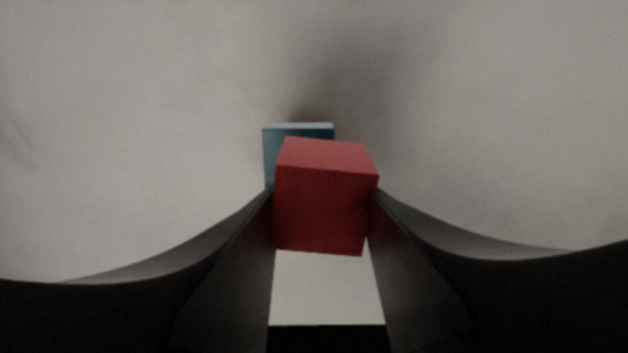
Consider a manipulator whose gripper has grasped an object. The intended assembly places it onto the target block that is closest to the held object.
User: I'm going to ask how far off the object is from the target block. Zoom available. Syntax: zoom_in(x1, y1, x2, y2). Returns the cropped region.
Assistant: zoom_in(190, 20, 420, 250)
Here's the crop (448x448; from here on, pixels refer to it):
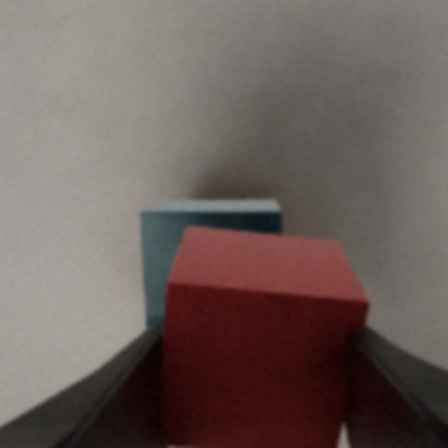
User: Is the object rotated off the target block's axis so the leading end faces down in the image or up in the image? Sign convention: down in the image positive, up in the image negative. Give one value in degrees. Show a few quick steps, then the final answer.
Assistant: Leading end at (254, 302)
30 mm back along its center line: (256, 356)
If it were straight, that would be at (256, 337)
The difference has a component of 19.0 px down in the image
At about 4.2 px/mm, that's 19.0 / 4.2 = 4.5 mm
Its back end leans asin(4.5 / 30) = 9° that way, so its leading end points up in the image
Answer: -9
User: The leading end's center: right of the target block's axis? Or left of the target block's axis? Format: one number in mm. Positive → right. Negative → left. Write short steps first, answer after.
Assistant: Leading end at (254, 302), target block at (212, 280)
Gap along the axis ≈ 9.2 mm
Pushed straight on, it lands at (253, 293)
Its miss has a component of 41.1 px right
Scale that way ≈ 3.44 px/mm
Offset = 41.1 / 3.44 = 11.9 mm
Answer: 11.9
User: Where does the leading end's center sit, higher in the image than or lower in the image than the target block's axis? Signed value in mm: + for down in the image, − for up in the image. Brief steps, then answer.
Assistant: Leading end at (254, 302), target block at (212, 280)
Gap along the axis ≈ 9.2 mm
Pushed straight on, it lands at (253, 293)
Its miss has a component of 13.1 px down in the image
Scale that way ≈ 3.33 px/mm
Offset = 13.1 / 3.33 = 3.9 mm
Answer: 3.9
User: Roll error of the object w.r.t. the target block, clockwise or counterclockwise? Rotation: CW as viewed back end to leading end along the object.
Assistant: clockwise
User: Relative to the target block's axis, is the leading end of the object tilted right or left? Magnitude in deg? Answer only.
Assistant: 0 deg
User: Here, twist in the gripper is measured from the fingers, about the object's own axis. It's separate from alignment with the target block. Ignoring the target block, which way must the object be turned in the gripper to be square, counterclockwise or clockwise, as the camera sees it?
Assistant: It must be turned counterclockwise in the gripper.
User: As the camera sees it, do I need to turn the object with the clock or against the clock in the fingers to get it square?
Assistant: against
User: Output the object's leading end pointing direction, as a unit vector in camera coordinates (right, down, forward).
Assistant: [0.00, -0.41, 0.91]
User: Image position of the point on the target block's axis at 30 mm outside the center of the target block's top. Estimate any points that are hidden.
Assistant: (204, 309)
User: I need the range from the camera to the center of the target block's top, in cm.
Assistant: 15.7 cm
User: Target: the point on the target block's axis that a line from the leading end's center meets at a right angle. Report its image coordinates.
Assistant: (210, 288)
